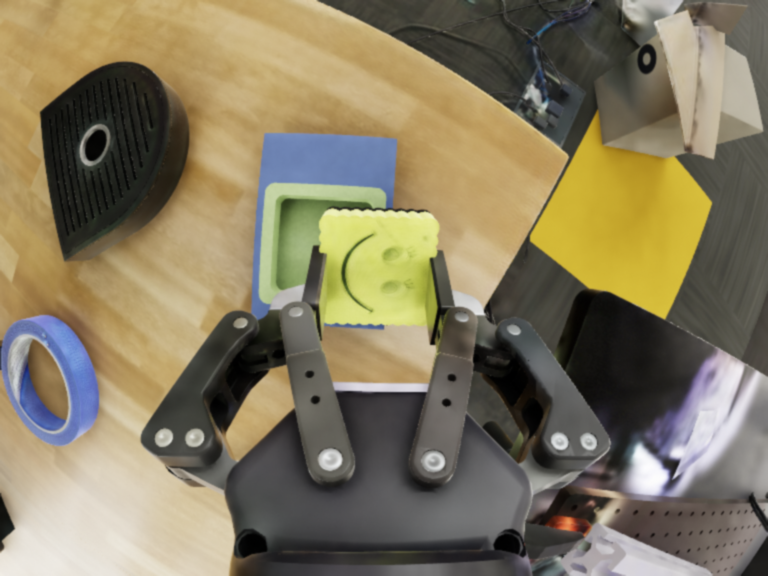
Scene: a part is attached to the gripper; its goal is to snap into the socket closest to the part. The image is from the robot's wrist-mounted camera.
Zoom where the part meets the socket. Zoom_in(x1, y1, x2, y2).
zoom_in(190, 40, 590, 440)
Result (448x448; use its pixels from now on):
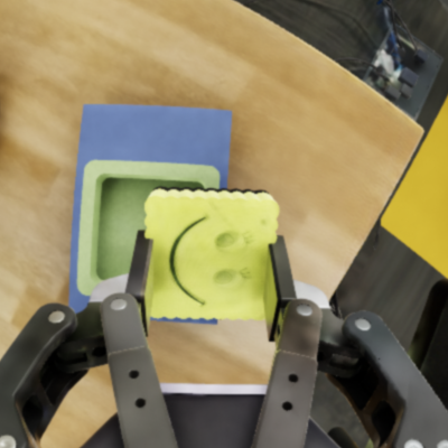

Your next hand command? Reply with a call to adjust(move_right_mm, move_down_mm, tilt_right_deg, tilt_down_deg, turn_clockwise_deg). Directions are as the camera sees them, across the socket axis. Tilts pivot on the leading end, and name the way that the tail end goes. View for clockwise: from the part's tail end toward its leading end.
adjust(-28.5, -6.6, 1, -17, 2)

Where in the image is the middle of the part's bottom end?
(209, 245)

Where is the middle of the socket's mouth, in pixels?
(146, 230)

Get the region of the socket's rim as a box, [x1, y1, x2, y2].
[89, 173, 206, 289]

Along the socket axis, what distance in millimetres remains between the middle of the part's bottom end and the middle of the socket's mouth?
Hard to tell from nearly end-on: roughly 4 to 25 mm. A side view would settle it.

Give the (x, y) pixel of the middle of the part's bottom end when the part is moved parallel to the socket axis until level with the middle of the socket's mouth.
(208, 244)

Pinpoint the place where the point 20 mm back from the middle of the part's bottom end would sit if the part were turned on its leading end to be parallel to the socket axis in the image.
(211, 245)
